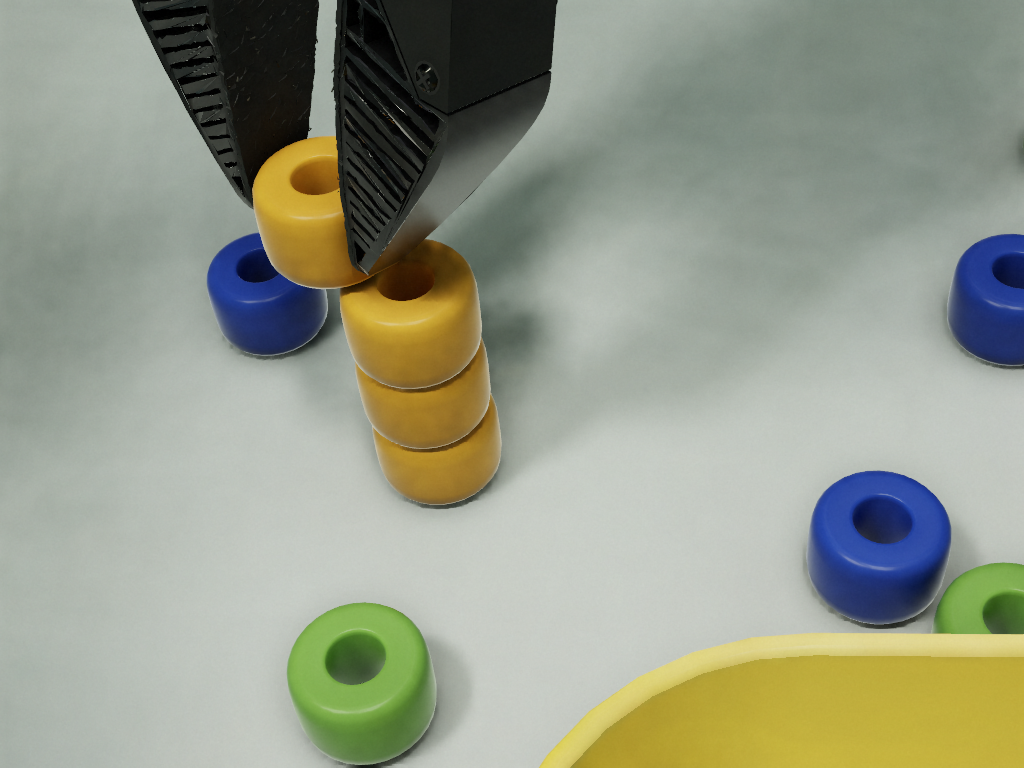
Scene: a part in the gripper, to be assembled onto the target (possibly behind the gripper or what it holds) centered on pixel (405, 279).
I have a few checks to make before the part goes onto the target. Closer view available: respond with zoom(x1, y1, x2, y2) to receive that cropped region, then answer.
zoom(160, 90, 600, 530)
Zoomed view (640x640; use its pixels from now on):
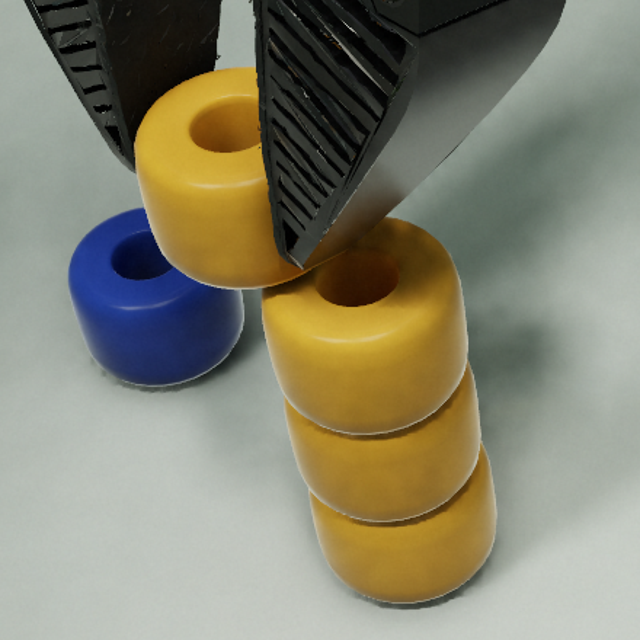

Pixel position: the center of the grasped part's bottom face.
(255, 229)

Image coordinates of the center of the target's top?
(356, 275)

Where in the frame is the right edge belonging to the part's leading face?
(348, 211)

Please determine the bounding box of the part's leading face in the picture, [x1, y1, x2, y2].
[161, 167, 349, 295]

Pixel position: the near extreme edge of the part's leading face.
(266, 292)

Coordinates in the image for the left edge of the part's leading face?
(161, 247)

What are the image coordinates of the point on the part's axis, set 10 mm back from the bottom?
(243, 175)

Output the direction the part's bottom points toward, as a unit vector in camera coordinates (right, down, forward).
[0.07, 0.68, 0.73]

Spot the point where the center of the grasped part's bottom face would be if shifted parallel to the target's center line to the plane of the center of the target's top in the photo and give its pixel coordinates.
(256, 235)

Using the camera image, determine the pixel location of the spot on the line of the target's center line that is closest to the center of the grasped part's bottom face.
(355, 269)

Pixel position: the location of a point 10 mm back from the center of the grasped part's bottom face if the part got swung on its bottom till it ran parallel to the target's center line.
(243, 175)

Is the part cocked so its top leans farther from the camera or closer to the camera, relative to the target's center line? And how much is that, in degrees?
1° farther

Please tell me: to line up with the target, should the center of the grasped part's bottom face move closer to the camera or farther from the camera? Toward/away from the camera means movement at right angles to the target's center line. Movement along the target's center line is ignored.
Closer

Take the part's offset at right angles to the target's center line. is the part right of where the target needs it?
no

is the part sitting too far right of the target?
no

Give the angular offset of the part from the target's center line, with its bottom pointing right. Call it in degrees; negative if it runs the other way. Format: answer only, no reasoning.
0
